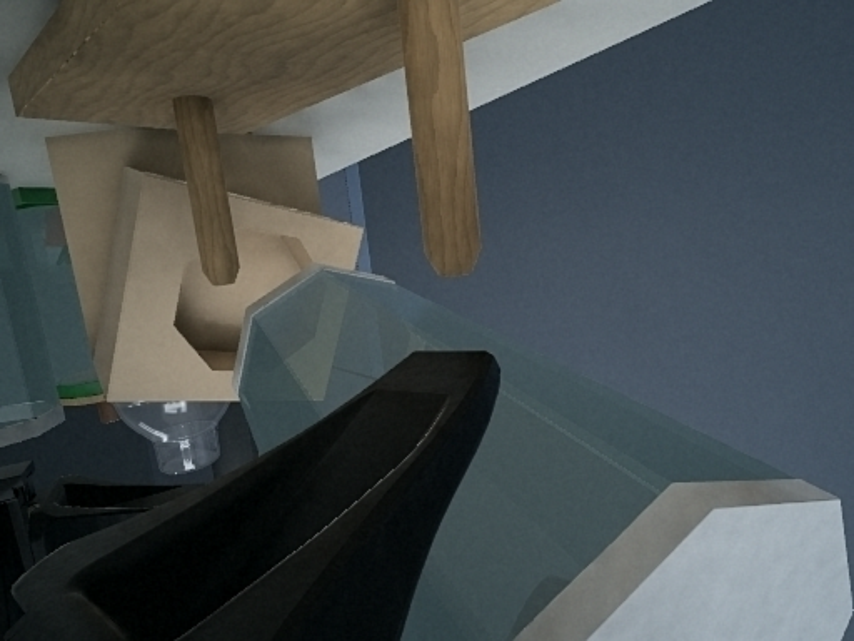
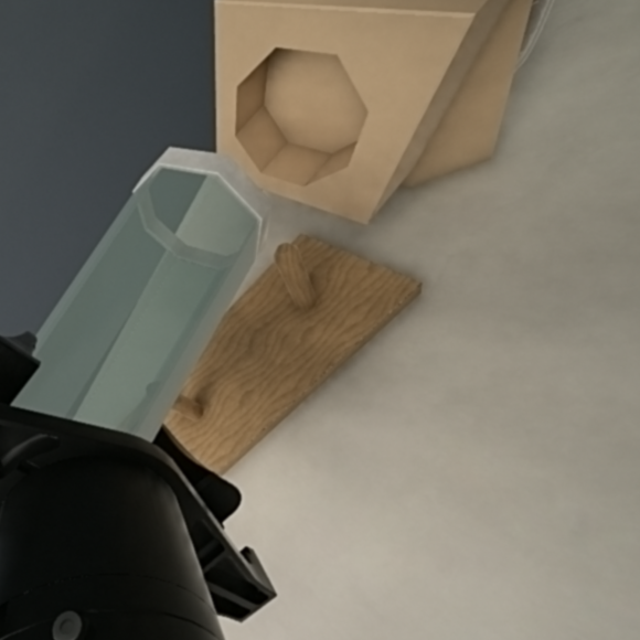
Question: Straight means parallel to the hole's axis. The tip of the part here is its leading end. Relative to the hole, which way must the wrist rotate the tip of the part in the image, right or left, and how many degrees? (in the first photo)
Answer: Left, 9.9 degrees

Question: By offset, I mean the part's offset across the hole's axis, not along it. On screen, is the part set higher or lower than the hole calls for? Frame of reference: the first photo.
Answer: lower

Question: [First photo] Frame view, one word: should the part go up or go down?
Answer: up

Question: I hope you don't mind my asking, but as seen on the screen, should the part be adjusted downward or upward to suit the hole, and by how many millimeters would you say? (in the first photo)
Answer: Upward, 3.8 mm

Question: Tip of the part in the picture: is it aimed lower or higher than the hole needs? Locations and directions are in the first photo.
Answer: lower

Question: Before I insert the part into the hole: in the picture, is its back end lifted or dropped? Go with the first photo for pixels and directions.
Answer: Lifted

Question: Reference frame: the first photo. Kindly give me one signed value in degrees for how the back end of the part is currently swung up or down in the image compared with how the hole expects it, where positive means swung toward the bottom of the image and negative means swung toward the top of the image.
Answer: -3.5°

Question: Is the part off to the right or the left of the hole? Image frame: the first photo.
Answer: It's off to the right.

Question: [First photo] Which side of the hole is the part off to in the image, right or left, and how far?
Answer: Right, 4.4 mm
